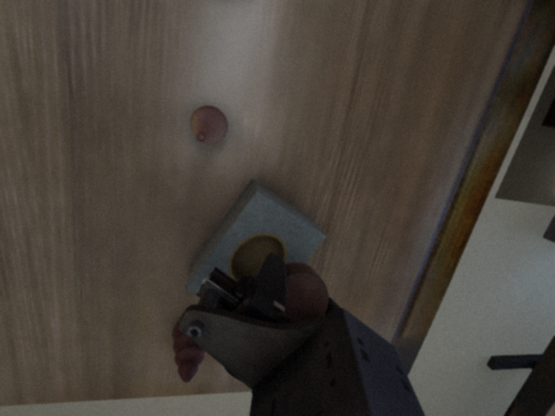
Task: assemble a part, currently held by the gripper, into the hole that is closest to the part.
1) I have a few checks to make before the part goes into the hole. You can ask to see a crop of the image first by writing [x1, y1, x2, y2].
[210, 180, 370, 340]
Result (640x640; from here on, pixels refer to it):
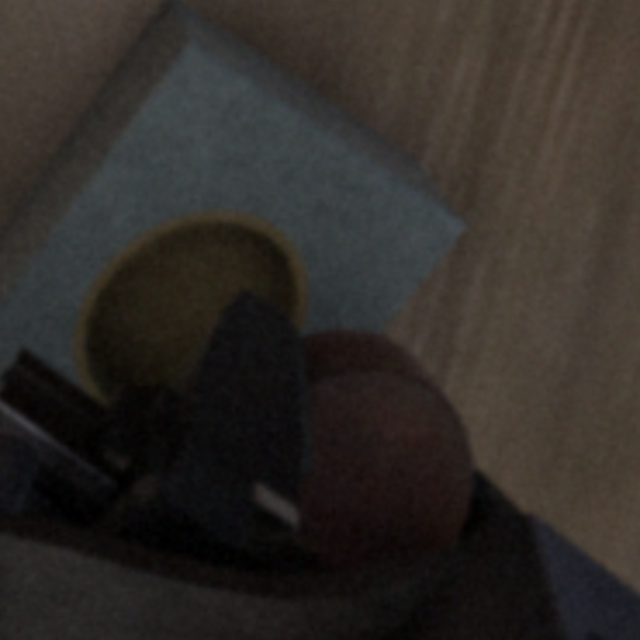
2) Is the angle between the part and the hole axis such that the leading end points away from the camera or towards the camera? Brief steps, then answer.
Leading end at (320, 452)
10 mm back along its center line: (331, 483)
If it were straight, that would be at (336, 497)
The difference has a component of 13.8 px towards the camera
At about 5.59 px/mm, that's 13.8 / 5.59 = 2.5 mm
Its back end leans asin(2.5 / 10) = 14° that way, so its leading end points away from the camera
So: away
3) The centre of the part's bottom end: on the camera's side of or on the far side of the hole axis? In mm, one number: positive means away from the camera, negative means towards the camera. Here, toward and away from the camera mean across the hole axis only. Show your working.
Leading end at (320, 452), hole at (192, 323)
Gap along the axis ≈ 37.6 mm
Pushed straight in, it lands at (273, 321)
Its miss has a component of 21.7 px away from the camera
Scale that way ≈ 4.75 px/mm
Offset = 21.7 / 4.75 = 4.6 mm
So: 4.6
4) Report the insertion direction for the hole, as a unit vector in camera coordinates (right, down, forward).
[-0.19, -0.35, 0.92]
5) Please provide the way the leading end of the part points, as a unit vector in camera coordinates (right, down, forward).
[-0.11, -0.12, 0.99]
